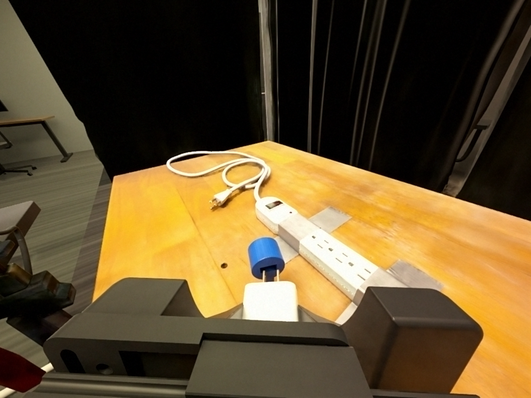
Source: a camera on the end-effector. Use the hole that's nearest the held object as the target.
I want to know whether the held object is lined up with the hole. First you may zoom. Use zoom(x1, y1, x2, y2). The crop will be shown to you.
zoom(220, 230, 320, 330)
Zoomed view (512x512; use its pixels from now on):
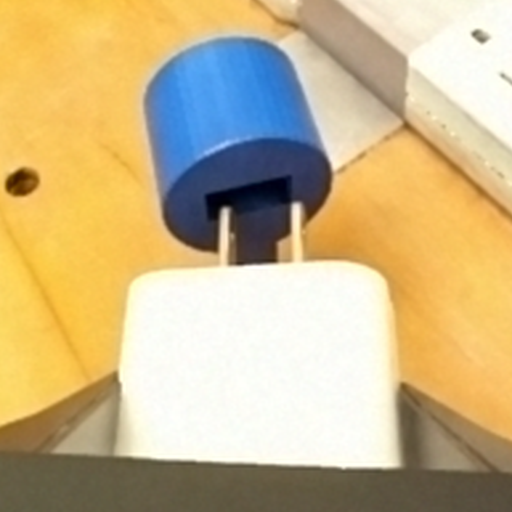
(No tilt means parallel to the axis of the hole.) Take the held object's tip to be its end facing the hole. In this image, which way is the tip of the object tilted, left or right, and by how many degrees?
Right, 16 degrees
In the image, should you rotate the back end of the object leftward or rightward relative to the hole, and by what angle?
Rightward, 16°
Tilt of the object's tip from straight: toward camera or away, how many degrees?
Toward, 7°
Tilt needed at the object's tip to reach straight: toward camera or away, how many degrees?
Away, 7°
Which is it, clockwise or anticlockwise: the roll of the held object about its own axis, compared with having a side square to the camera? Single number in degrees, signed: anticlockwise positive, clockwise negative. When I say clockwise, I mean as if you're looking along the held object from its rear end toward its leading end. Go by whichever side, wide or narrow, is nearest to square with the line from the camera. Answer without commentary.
12
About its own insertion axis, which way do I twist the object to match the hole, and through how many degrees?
Clockwise, through 11 degrees.
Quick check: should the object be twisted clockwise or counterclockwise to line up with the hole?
clockwise
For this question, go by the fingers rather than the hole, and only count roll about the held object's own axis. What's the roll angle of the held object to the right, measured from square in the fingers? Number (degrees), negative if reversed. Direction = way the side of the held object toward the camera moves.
-13
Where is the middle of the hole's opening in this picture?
(249, 198)
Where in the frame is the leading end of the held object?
(264, 208)
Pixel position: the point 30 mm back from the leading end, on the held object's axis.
(260, 397)
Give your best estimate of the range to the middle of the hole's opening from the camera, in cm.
17.3 cm
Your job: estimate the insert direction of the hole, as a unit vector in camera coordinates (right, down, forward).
[-0.22, -0.51, 0.83]
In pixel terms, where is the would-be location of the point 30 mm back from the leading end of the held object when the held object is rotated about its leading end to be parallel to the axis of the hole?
(312, 378)
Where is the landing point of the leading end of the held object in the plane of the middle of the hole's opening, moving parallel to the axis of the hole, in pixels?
(260, 197)
